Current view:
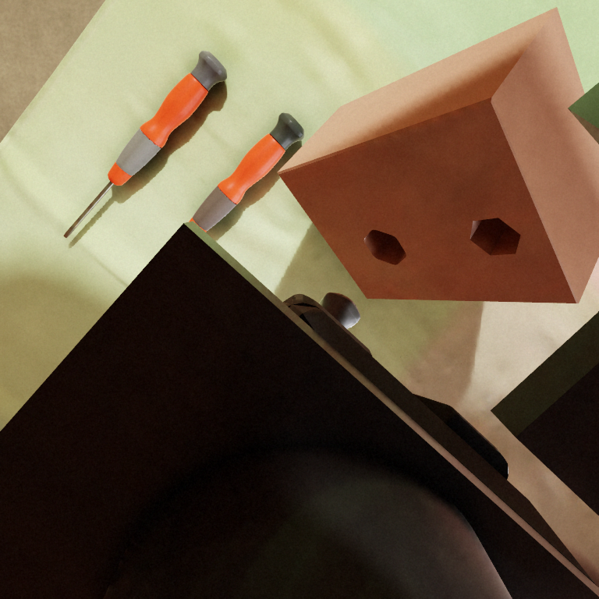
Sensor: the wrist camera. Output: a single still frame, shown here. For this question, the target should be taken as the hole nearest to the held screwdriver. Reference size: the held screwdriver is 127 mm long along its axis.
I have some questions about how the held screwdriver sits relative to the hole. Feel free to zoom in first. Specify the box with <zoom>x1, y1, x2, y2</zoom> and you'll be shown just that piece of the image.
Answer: <zoom>290, 190, 450, 350</zoom>
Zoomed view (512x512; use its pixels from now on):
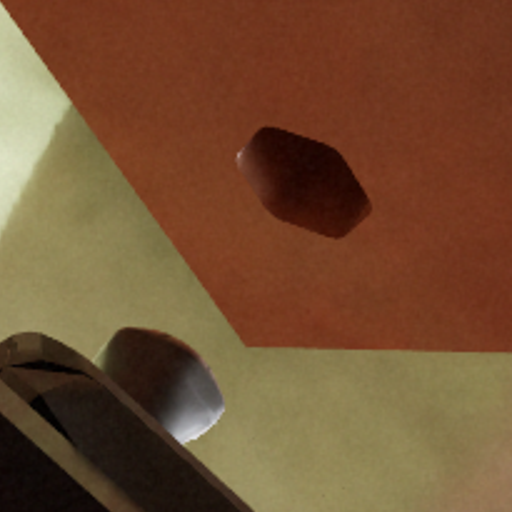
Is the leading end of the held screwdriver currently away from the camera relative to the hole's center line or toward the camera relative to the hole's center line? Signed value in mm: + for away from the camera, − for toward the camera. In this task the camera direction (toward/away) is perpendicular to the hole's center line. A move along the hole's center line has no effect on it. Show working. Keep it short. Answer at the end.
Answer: Leading end at (174, 361), hole at (302, 183)
Gap along the axis ≈ 28.1 mm
Pushed straight in, it lands at (287, 204)
Its miss has a component of 25.4 px away from the camera
Scale that way ≈ 4.61 px/mm
Offset = 25.4 / 4.61 = 5.5 mm
Answer: 5.5
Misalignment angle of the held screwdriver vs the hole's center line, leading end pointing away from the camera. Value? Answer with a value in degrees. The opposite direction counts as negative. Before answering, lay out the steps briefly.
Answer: If it were straight, the held screwdriver would be seen about 63° from end-on
It's seen about 62° from end-on
Its rear end leans 63 - 62 = 1° toward the camera, so its leading end points away from the camera
Answer: 1
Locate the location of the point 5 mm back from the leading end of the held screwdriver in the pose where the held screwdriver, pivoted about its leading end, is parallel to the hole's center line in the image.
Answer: (152, 391)
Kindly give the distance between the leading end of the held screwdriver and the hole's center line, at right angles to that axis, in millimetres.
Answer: 5.5 mm
